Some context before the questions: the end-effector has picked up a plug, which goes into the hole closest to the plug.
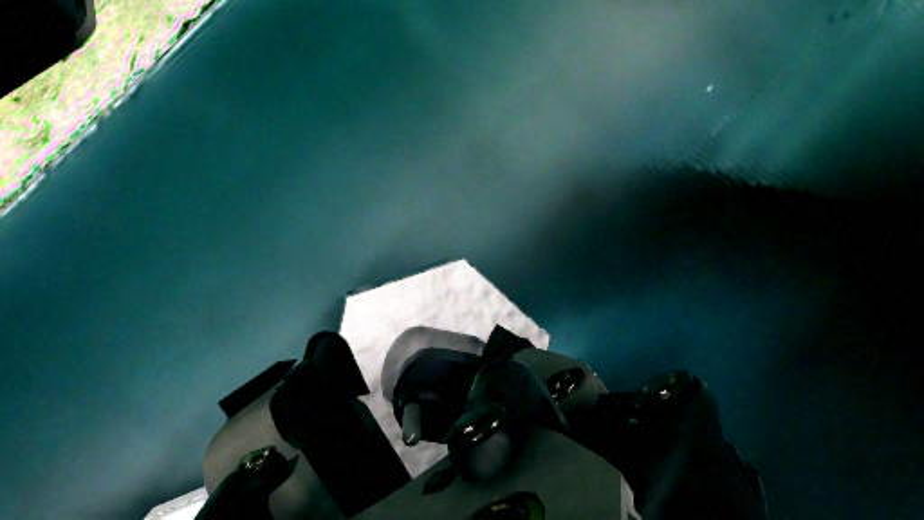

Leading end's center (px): [449, 390]
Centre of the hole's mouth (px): [438, 377]
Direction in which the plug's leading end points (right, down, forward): [-0.05, -0.27, 0.96]
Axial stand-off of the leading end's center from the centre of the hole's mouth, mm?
Unclear when looking along the axis: about 2 to 23 mm. A look from the side would help.
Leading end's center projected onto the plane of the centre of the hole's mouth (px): [439, 377]
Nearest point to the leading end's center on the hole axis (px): [448, 390]
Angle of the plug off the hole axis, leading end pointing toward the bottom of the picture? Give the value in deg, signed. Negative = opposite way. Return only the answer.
-16
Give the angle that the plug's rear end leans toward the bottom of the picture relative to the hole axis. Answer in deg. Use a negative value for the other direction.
16
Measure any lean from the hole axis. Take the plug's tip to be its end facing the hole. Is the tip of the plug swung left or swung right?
It's swung right.
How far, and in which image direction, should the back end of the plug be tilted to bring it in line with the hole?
6° to the right
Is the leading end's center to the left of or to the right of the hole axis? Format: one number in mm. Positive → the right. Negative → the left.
0.2
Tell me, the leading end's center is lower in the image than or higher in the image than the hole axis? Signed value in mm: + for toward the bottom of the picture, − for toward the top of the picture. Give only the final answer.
0.1
